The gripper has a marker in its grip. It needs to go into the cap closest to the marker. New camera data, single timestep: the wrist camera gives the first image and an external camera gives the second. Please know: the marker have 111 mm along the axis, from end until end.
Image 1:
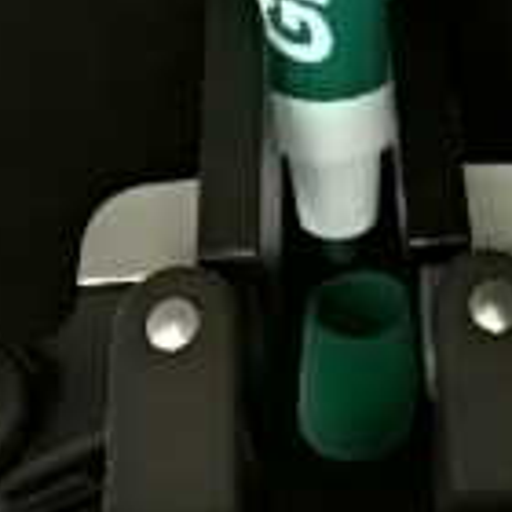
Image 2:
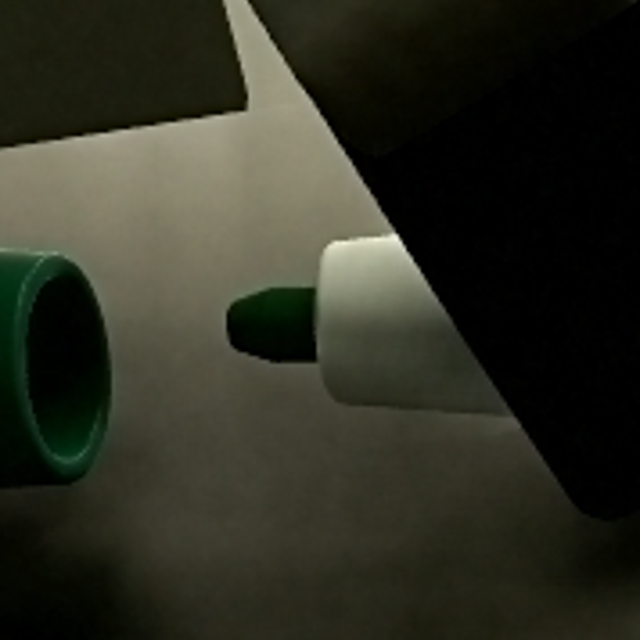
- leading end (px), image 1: [341, 256]
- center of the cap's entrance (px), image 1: [360, 304]
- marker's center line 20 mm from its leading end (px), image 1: [333, 137]
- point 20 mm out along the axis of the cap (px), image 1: [357, 193]
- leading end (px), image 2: [231, 325]
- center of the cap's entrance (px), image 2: [67, 368]
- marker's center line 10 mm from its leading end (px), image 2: [374, 323]
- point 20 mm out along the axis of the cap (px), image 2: [356, 365]
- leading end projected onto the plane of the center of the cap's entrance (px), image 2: [76, 327]
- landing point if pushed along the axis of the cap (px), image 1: [343, 315]

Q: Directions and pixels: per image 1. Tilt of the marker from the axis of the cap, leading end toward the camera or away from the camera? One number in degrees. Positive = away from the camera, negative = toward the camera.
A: 0

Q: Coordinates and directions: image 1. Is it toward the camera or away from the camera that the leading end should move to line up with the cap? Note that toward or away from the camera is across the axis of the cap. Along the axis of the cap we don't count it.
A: away

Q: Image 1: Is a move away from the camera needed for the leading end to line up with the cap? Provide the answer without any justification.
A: yes

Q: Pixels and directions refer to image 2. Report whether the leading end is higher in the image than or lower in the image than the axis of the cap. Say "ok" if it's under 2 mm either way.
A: higher
